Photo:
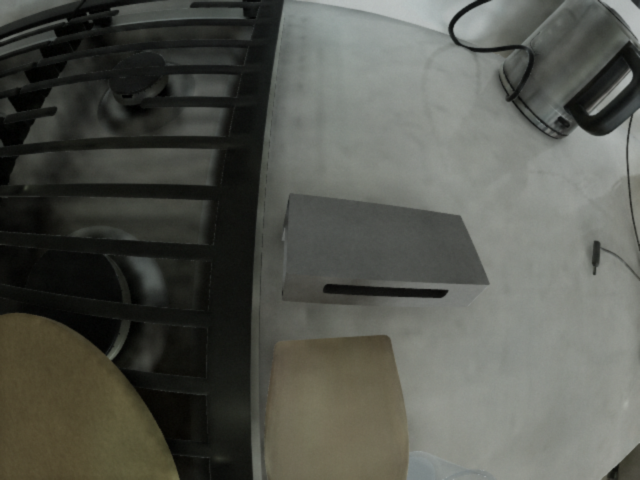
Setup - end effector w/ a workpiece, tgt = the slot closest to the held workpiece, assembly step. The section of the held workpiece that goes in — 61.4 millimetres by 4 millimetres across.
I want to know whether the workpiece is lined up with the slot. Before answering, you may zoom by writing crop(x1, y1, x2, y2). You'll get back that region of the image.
crop(120, 110, 490, 480)
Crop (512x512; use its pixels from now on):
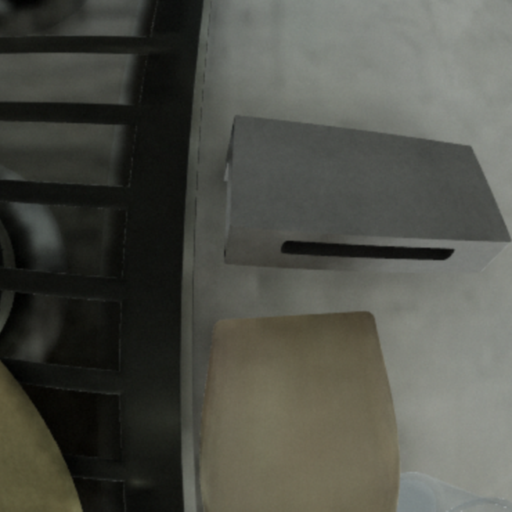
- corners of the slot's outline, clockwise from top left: x=283, y=240, x=457, y=248, x=446, y=260, x=279, y=253
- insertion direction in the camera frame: [-0.04, -0.75, 0.66]
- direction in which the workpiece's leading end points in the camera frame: [-0.01, -0.59, 0.80]
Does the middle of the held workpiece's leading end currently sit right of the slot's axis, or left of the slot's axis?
left
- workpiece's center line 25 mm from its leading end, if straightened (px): x=297, y=380
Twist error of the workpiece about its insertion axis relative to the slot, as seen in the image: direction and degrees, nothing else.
counterclockwise 15°
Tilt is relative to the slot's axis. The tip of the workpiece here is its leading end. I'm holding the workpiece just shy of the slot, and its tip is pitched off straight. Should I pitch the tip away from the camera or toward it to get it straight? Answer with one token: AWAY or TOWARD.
TOWARD
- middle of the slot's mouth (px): x=373, y=251
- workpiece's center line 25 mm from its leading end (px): x=295, y=374
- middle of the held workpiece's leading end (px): x=293, y=316
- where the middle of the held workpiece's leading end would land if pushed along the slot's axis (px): x=291, y=286
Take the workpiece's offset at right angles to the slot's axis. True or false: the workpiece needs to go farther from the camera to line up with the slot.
False
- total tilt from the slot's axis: 12°
